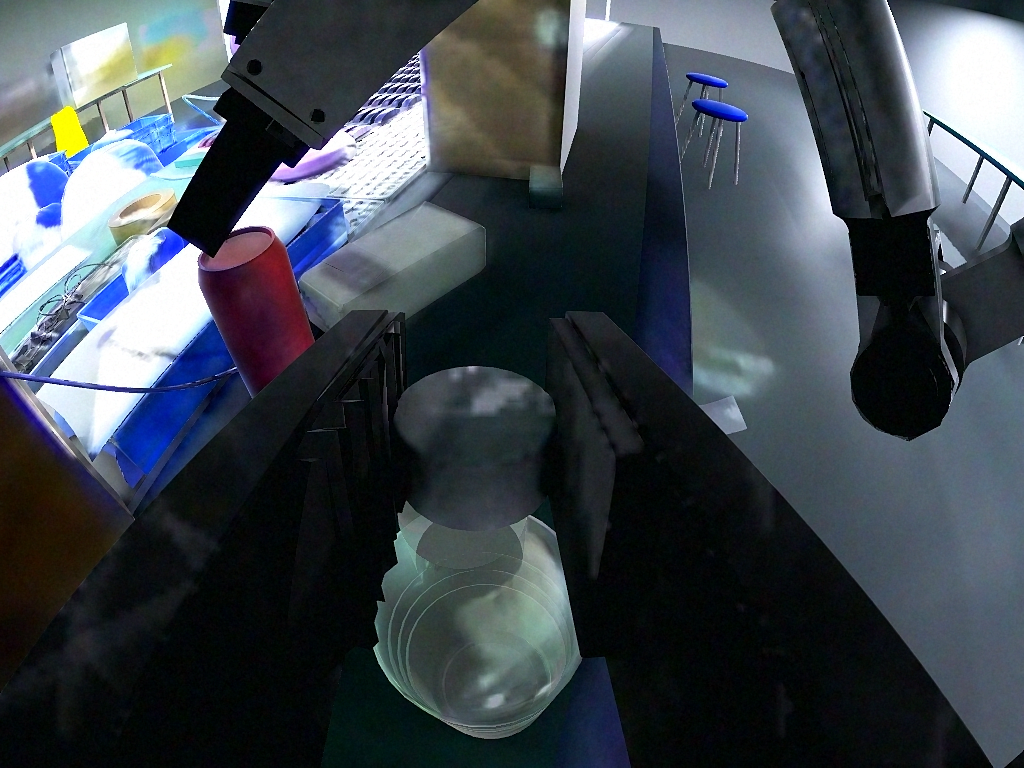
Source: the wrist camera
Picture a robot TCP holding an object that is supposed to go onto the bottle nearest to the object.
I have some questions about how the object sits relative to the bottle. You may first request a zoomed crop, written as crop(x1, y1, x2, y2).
crop(350, 340, 610, 600)
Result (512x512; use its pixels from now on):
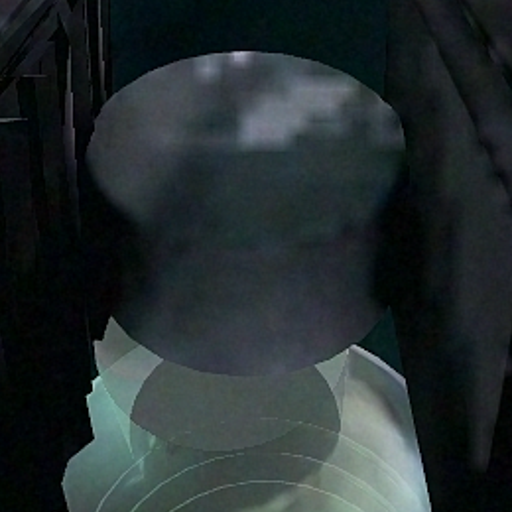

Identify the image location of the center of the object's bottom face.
(247, 268)

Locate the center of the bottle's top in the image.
(220, 332)

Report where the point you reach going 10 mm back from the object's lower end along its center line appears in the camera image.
(246, 174)

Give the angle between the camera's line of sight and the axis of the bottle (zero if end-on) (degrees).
29

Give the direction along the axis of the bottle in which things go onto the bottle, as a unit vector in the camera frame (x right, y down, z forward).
[-0.02, 0.68, 0.73]

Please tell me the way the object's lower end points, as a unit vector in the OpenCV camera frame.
[-0.04, 0.83, 0.55]

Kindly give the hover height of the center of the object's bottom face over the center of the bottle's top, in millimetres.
5.1

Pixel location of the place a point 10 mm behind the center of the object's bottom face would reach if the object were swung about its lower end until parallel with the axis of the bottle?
(241, 196)

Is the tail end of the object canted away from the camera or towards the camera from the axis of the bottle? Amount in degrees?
13° away

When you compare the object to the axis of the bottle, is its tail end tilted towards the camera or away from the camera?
Away

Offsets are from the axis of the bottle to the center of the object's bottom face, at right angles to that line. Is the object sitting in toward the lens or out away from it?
out

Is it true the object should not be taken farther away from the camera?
Yes

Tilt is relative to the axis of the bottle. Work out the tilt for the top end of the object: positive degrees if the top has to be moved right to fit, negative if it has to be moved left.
-3°

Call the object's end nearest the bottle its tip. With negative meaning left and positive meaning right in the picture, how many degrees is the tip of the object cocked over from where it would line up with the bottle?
-3°

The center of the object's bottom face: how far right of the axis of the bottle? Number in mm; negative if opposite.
2.9

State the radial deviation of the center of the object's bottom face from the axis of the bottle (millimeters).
4.2
